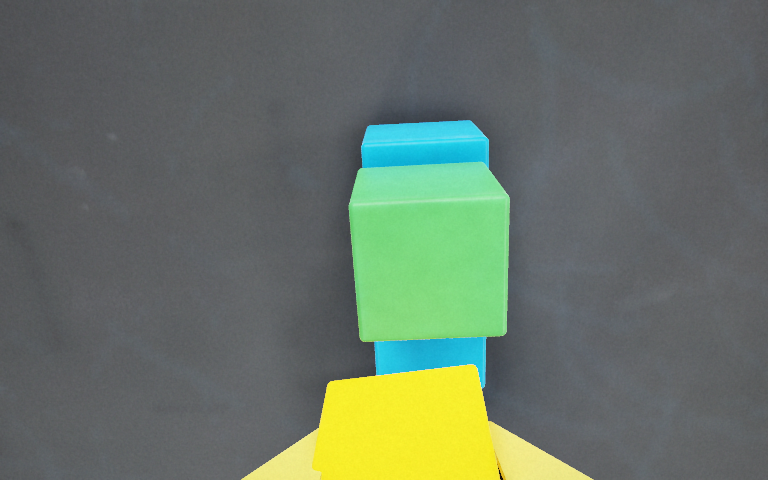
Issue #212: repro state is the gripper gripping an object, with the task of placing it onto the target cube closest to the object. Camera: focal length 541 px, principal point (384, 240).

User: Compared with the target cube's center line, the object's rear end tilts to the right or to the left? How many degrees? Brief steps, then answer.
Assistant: Leading end at (411, 428)
10 mm back along its center line: (412, 465)
If it were straight, that would be at (413, 463)
The difference has a component of 1.1 px to the left
At about 5.21 px/mm, that's 1.1 / 5.21 = 0.2 mm
Its rear end leans asin(0.2 / 10) = 1° that way, so its leading end points to the right
So: left, 1°
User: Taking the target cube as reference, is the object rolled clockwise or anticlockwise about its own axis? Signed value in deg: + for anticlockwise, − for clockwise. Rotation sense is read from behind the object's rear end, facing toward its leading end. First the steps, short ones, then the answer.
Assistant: Across its leading end, its midline runs from (341, 436) to (483, 420)
Matched to the target cube, that would run from (340, 429) to (484, 427)
So it's rolled about 7° anticlockwise
So: +7
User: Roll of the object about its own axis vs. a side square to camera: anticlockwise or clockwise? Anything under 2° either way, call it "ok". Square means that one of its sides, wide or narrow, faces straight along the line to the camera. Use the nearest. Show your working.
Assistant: Across its leading end, its midline runs from (341, 436) to (483, 420)
Square to the camera, that would run from (340, 428) to (484, 427)
So it's rolled about 8° anticlockwise
So: anticlockwise
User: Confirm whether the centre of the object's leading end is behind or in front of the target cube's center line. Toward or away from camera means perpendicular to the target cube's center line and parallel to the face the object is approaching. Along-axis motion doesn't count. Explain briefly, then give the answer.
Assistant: Leading end at (411, 428), target cube at (430, 344)
Gap along the axis ≈ 33.6 mm
Pushed straight on, it lands at (407, 343)
Its miss has a component of 2.8 px toward the viewer
Scale that way ≈ 3.26 px/mm
Offset = 2.8 / 3.26 = 0.9 mm
So: in front
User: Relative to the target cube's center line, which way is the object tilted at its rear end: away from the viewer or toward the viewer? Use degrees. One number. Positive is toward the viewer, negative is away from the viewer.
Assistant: -3
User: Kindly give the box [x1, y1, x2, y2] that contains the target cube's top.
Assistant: [370, 291, 488, 393]
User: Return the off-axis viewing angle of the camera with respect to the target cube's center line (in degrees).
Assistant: 32°
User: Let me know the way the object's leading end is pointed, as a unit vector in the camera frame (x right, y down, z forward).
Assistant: [0.03, -0.40, 0.92]
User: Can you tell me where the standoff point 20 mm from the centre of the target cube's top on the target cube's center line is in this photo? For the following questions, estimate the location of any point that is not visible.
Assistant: (436, 390)
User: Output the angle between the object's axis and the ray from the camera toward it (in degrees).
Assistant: 43°
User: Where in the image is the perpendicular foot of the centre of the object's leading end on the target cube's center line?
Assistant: (440, 429)
